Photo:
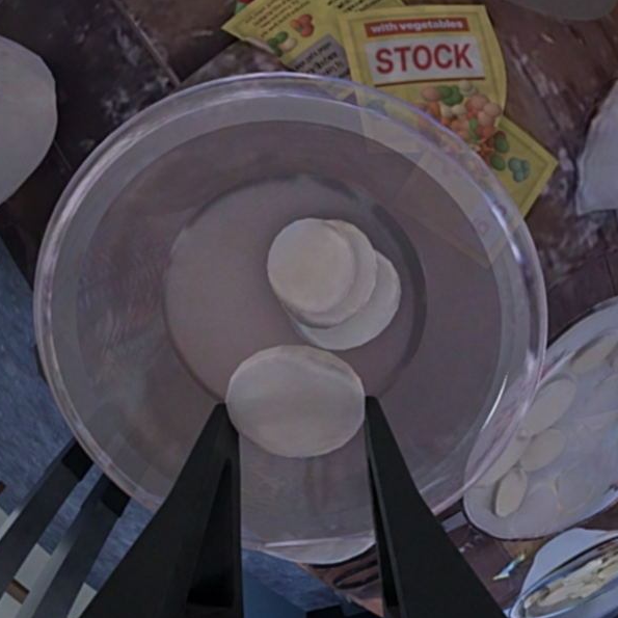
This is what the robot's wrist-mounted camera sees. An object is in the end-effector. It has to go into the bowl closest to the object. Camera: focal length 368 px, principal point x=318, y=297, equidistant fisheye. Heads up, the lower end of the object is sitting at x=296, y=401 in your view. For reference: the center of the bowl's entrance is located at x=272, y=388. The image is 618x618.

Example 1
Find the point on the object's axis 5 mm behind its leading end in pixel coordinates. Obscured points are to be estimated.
x=295, y=413
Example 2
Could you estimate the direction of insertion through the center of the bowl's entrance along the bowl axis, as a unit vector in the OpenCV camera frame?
[0.01, -0.29, 0.96]
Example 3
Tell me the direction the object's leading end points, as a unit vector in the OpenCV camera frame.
[0.00, -0.45, 0.90]
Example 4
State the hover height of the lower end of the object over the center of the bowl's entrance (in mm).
5
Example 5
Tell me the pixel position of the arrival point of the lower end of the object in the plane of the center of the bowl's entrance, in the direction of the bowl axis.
x=297, y=391
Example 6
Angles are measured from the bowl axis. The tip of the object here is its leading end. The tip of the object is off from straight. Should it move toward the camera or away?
away
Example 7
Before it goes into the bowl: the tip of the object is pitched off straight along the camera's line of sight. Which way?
Toward the lens
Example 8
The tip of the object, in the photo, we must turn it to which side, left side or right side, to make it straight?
right
